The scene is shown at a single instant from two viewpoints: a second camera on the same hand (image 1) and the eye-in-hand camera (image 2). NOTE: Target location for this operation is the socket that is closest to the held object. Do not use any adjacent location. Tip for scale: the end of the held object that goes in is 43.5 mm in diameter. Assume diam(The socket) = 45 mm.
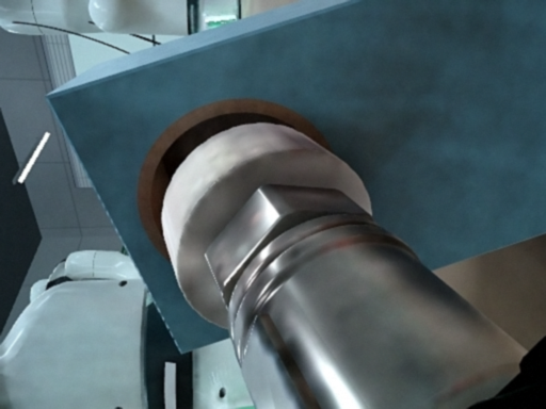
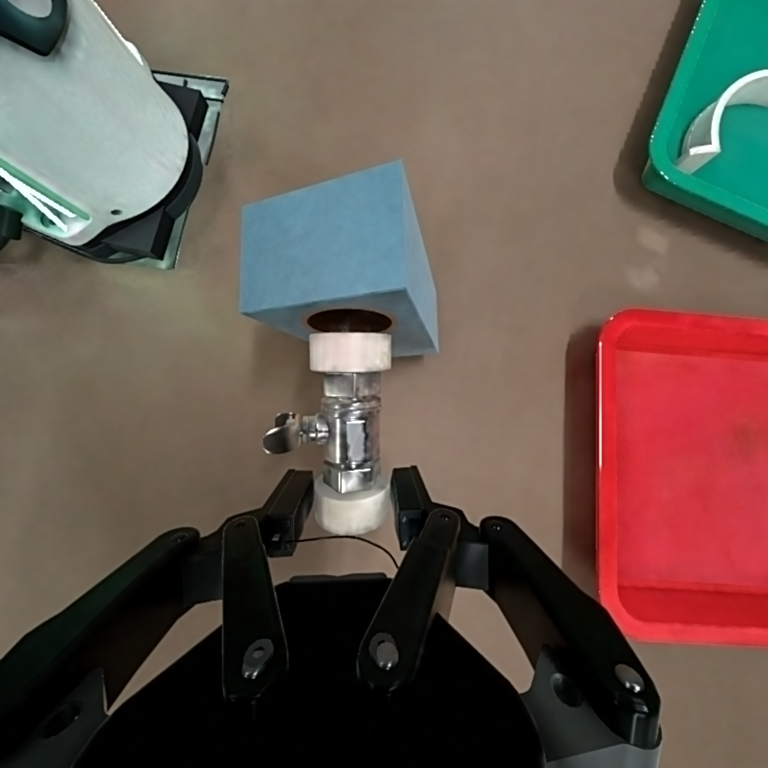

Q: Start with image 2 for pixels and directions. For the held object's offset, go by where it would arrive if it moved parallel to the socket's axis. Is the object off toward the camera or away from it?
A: away

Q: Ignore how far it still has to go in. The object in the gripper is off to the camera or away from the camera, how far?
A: Away from the camera, 2.0 mm.

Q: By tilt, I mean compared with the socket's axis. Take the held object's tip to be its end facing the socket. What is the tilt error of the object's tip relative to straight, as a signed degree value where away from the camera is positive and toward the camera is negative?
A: -12°
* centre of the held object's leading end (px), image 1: [253, 210]
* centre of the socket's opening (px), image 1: [243, 201]
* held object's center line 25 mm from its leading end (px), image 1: [295, 267]
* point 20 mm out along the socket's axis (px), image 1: [252, 240]
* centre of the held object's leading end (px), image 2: [350, 335]
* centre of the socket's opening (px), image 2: [350, 324]
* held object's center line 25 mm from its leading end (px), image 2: [351, 380]
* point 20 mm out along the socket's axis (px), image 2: [350, 360]
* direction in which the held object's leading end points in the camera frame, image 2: [0.00, -0.99, -0.12]
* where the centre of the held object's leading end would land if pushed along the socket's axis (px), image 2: [350, 325]
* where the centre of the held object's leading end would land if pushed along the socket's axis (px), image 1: [250, 200]
